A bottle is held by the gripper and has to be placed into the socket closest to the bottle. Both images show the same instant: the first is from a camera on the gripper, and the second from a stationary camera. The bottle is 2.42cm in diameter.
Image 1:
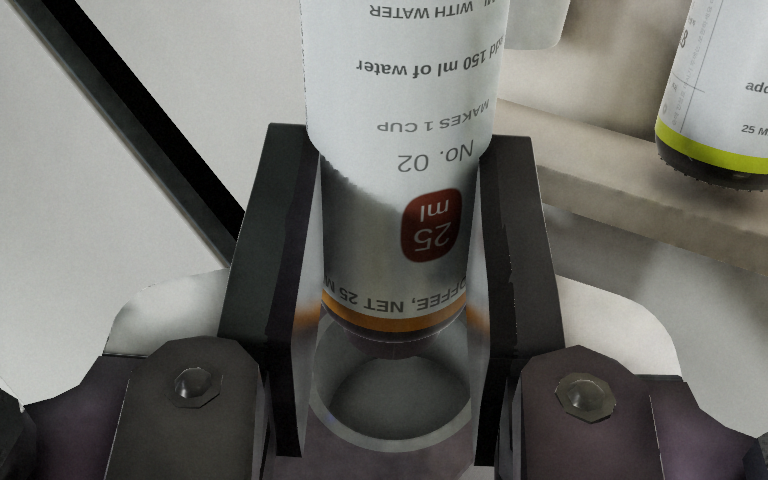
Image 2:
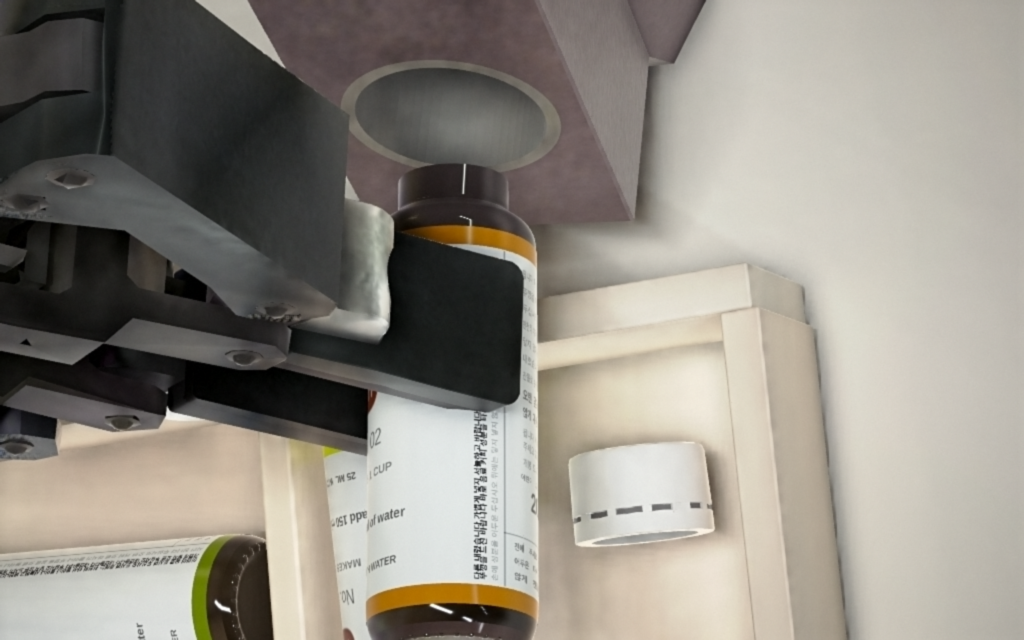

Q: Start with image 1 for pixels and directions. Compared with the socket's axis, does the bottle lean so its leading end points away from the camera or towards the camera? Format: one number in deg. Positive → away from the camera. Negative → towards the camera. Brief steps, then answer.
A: Leading end at (391, 321)
50 mm back along its center line: (402, 39)
If it were straight, that would be at (372, 78)
The difference has a component of 42.6 px away from the camera
At about 5.41 px/mm, that's 42.6 / 5.41 = 7.9 mm
Its rear end leans asin(7.9 / 50) = 9° that way, so its leading end points towards the camera
=> -9
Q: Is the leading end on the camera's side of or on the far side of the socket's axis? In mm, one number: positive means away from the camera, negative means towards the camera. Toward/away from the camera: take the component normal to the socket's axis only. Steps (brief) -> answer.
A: Image 1: leading end at (391, 321), socket at (395, 362)
Image 2: leading end at (453, 183), socket at (450, 118)
Let g be the gap along the axis, d the offset away from image 1's camera, and s the offset to the right in image 1
s ≈ -0.1 mm
In image 1 it looks 6.6 mm out along the axis: 0.5 g + 0.87 d = 6.6
In image 2 it looks 9.3 mm out along the axis: 0.86 g + 0.21 d + 0.46 s = 9.3
Solving: g = 10.5 mm, d = 1.6 mm
=> 1.6
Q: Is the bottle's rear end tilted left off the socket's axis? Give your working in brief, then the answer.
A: Leading end at (391, 321)
50 mm back along its center line: (402, 39)
If it were straight, that would be at (372, 78)
The difference has a component of 34.2 px right
At about 8.6 px/mm, that's 34.2 / 8.6 = 4.0 mm
Its rear end leans asin(4.0 / 50) = 5° that way, so its leading end points left
=> no
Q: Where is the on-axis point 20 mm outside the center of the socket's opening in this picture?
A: (390, 296)
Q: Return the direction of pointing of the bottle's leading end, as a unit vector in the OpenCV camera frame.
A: [-0.02, 0.75, 0.66]
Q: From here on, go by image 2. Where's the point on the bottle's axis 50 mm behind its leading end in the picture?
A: (452, 514)
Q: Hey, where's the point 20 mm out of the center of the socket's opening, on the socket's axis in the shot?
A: (436, 237)
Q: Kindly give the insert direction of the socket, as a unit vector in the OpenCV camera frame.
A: [0.10, -0.88, 0.46]
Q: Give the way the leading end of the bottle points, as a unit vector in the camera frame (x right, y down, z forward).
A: [0.00, -0.95, 0.32]
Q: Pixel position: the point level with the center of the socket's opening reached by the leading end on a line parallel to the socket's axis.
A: (460, 122)
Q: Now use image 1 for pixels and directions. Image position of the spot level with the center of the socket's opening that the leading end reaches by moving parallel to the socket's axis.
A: (394, 354)
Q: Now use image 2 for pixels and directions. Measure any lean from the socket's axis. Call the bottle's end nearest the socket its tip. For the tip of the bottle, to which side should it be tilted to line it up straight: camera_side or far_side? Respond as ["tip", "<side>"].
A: ["tip", "far_side"]
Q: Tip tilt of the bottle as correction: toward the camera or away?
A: As correction, the tip should be tilted 8° away from the camera.
